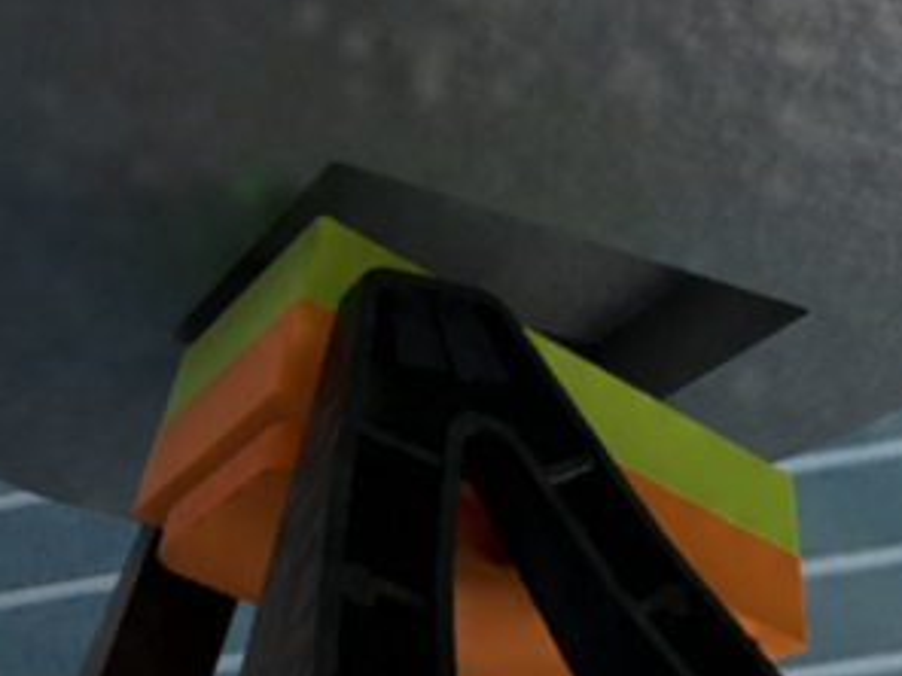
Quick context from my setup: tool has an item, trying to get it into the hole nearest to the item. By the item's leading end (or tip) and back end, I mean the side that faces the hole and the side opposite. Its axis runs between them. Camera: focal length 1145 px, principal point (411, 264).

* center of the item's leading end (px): (490, 416)
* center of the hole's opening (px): (504, 324)
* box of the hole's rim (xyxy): [165, 159, 813, 429]
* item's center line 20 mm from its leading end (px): (472, 582)
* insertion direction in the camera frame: [-0.11, -0.84, 0.53]
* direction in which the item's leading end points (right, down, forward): [0.13, -0.75, 0.65]
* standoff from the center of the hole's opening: 11 mm
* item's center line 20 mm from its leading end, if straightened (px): (519, 594)
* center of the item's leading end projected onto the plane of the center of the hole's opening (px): (475, 328)

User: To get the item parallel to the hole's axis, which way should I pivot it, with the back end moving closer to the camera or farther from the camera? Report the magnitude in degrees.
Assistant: farther, 11.0°

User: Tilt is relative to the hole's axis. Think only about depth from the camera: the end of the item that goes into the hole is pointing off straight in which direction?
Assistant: Away from the camera

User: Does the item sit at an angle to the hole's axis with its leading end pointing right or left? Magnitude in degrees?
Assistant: right, 12.8°

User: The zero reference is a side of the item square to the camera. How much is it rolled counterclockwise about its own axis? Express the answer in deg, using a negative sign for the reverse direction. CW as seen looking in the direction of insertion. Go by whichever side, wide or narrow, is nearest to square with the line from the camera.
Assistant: -33.9

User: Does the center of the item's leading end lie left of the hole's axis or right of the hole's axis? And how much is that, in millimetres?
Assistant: left, 3 mm

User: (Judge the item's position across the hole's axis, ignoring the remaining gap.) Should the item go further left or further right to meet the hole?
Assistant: right
